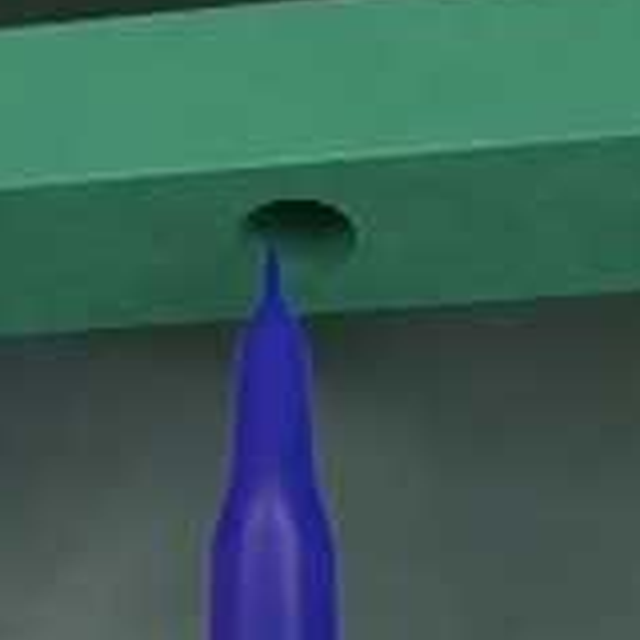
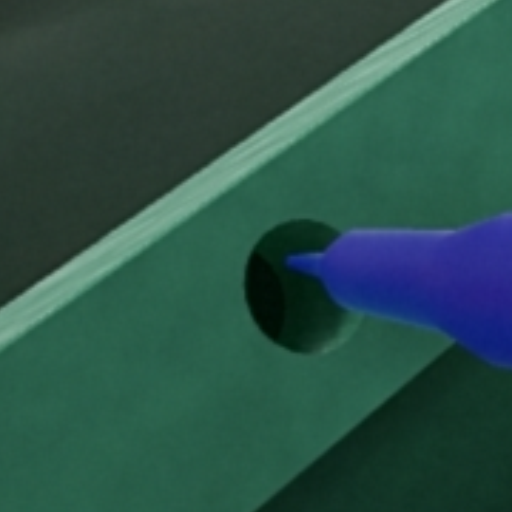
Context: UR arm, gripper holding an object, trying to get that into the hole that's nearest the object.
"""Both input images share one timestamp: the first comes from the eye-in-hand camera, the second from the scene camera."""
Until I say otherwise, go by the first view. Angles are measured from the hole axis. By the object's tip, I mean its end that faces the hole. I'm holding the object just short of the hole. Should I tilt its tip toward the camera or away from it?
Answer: Away from the camera.

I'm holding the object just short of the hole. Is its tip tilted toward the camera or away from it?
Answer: Toward the camera.

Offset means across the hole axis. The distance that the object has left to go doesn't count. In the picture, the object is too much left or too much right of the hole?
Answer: Too much left

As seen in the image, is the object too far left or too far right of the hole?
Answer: Too far left

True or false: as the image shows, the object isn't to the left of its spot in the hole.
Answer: False

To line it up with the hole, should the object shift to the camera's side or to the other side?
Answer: the other side

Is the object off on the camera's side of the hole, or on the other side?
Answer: the camera's side

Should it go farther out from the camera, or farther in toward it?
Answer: Farther out from the camera, 3 mm.
